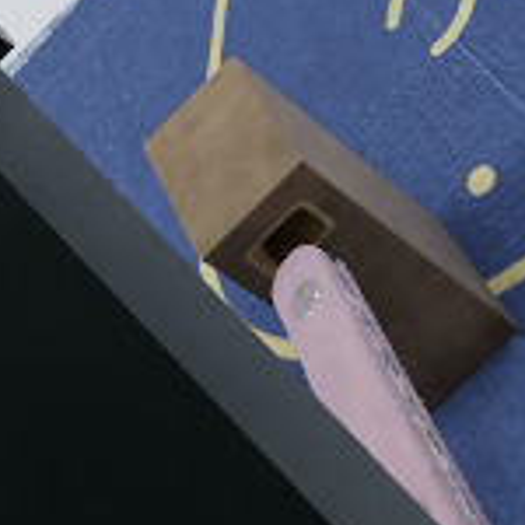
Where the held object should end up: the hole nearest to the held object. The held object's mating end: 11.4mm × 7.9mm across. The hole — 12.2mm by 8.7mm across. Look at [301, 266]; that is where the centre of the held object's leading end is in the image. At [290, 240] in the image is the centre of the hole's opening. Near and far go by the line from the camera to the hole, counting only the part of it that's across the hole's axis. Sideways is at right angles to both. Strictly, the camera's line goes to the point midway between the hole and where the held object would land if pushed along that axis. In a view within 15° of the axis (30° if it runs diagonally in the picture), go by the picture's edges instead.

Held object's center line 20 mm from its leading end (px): [339, 343]
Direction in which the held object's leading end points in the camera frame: [-0.26, -0.34, 0.90]
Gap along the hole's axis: 7.8 mm
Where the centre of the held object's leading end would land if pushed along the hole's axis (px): [283, 237]
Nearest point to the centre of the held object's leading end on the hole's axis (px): [307, 270]

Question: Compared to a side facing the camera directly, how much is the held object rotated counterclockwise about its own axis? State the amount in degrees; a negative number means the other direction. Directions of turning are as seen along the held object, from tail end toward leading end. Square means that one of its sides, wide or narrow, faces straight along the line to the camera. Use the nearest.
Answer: 28

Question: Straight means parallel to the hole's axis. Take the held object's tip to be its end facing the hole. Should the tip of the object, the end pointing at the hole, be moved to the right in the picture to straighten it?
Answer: No

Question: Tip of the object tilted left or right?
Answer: Right

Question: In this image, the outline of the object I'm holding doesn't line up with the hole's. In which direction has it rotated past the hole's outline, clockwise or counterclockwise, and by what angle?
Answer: Counterclockwise, 8°.

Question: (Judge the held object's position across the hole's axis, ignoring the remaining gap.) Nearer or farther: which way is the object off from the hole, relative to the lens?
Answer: Nearer

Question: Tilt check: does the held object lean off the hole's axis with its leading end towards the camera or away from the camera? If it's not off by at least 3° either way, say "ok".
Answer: Away

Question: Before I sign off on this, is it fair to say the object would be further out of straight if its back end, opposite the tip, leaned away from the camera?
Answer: No
